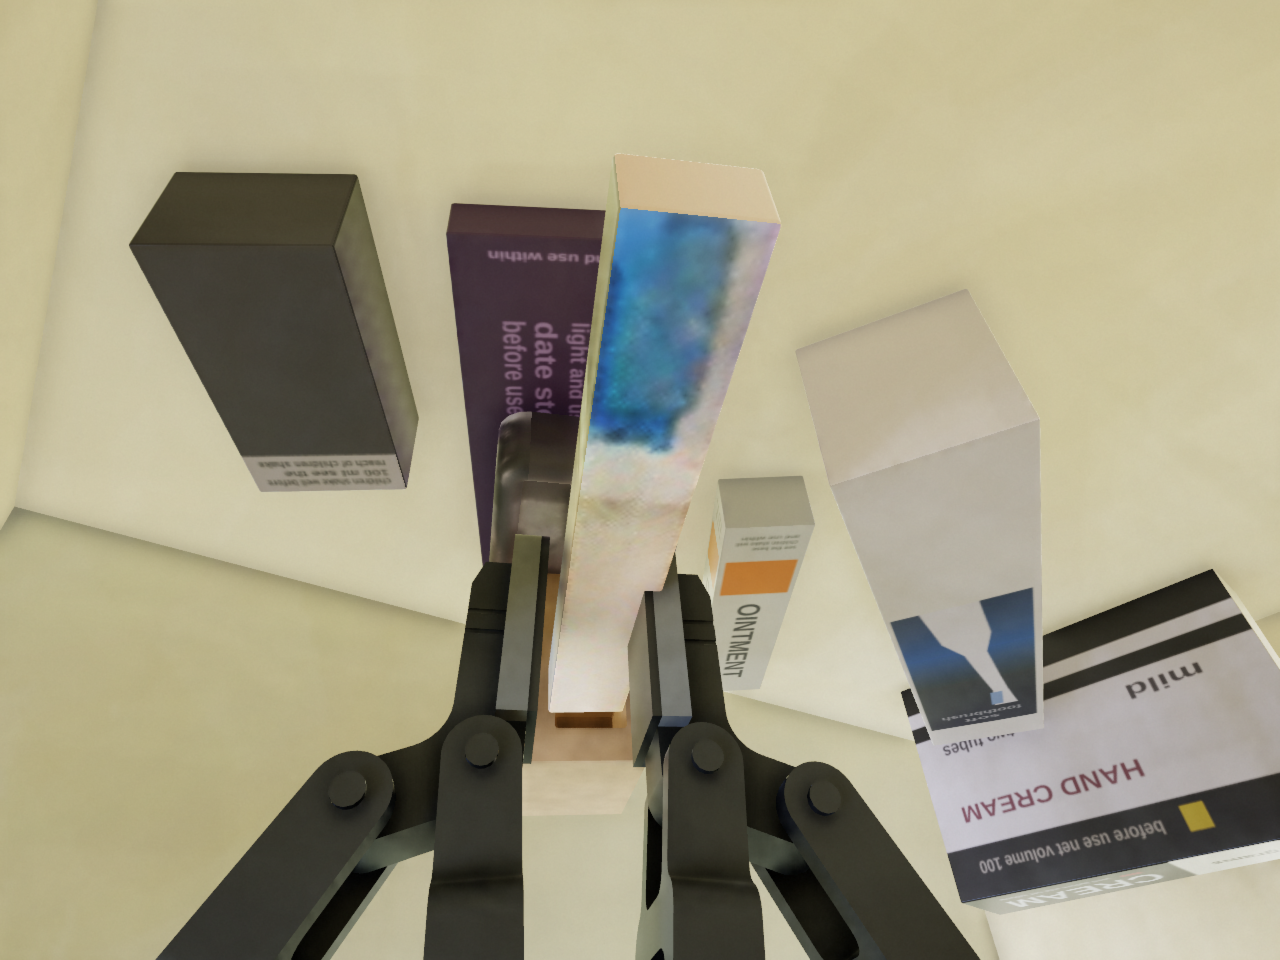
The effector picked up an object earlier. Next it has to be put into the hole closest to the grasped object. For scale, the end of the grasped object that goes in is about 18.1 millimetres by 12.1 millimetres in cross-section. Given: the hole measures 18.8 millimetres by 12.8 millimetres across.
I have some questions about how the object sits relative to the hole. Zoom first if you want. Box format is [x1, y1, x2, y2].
[450, 520, 760, 830]
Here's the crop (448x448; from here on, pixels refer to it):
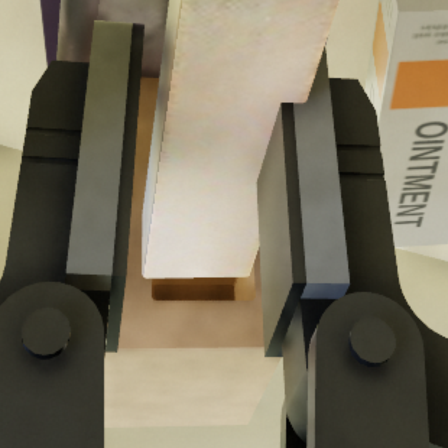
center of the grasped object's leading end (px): [195, 245]
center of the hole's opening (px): [203, 266]
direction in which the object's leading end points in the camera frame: [-0.15, 0.64, 0.76]
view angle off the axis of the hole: 23.6 deg
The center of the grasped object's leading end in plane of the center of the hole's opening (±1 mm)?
no
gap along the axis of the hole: 16.5 mm
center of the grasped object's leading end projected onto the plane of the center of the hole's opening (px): [185, 283]
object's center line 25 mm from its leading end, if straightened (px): [213, 176]
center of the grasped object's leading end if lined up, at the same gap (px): [214, 227]
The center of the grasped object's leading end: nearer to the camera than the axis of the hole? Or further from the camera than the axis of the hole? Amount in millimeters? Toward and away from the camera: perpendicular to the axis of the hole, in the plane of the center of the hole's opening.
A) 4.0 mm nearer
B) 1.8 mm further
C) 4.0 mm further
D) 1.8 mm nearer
A
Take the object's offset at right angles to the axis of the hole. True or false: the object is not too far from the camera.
True
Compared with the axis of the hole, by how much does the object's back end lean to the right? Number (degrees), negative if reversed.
-0.8
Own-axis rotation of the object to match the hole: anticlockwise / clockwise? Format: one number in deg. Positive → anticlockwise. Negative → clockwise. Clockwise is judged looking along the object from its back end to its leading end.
-0.6
